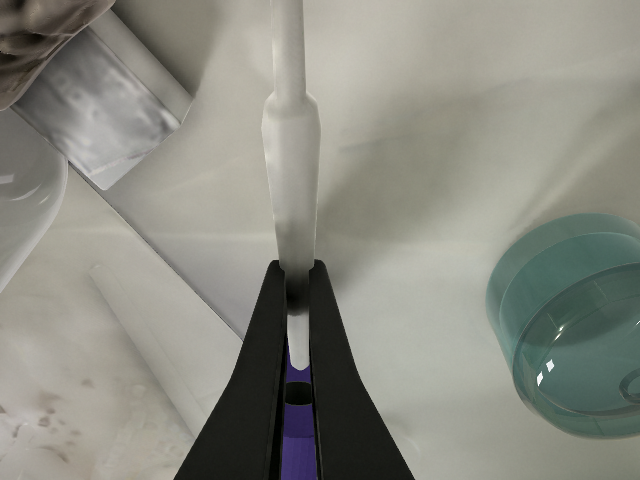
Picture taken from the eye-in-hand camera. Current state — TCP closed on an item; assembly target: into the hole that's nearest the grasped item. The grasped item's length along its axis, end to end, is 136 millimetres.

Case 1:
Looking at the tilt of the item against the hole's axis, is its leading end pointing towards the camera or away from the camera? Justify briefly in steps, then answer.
If it were straight, the item would be seen about 46° from end-on
It's seen about 26° from end-on
Its rear end leans 46 - 26 = 20° towards the camera, so its leading end points away from the camera
Answer: Away
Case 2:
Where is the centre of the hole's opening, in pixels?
(298, 393)
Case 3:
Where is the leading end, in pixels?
(300, 366)
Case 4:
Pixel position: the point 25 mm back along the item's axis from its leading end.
(299, 323)
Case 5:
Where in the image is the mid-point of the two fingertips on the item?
(297, 270)
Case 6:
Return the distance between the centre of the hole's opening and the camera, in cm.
18.0 cm
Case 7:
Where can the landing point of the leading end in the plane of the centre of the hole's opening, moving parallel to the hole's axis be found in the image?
(298, 397)
